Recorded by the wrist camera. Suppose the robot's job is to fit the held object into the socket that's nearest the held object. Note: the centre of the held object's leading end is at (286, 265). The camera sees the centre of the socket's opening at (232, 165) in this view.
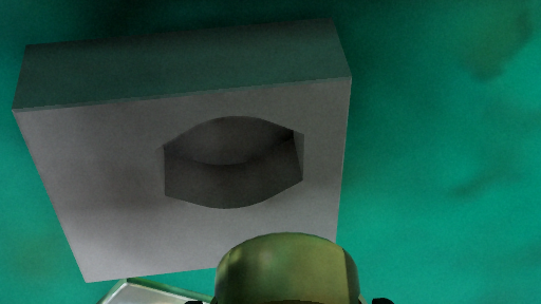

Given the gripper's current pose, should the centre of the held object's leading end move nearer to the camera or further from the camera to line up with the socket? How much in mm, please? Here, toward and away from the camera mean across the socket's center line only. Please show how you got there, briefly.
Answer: Leading end at (286, 265), socket at (232, 165)
Gap along the axis ≈ 24.0 mm
Pushed straight in, it lands at (269, 170)
Its miss has a component of 10.4 px further from the camera
Scale that way ≈ 3.15 px/mm
Offset = 10.4 / 3.15 = 3.3 mm
Answer: Nearer, 3.3 mm
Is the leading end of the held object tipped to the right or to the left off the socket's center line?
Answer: Right
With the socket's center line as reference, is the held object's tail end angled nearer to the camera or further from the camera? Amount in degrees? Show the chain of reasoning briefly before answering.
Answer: If it were straight, the held object would be seen about 57° from end-on
It's seen about 58° from end-on
Its tail end leans 58 - 57 = 1° further from the camera, so its leading end points nearer to the camera
Answer: Further, 1°
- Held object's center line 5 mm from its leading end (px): (286, 288)
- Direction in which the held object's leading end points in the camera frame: [-0.01, -0.74, 0.67]
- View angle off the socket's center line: 48°
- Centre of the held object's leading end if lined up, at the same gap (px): (243, 261)
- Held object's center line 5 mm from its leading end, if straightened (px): (290, 288)
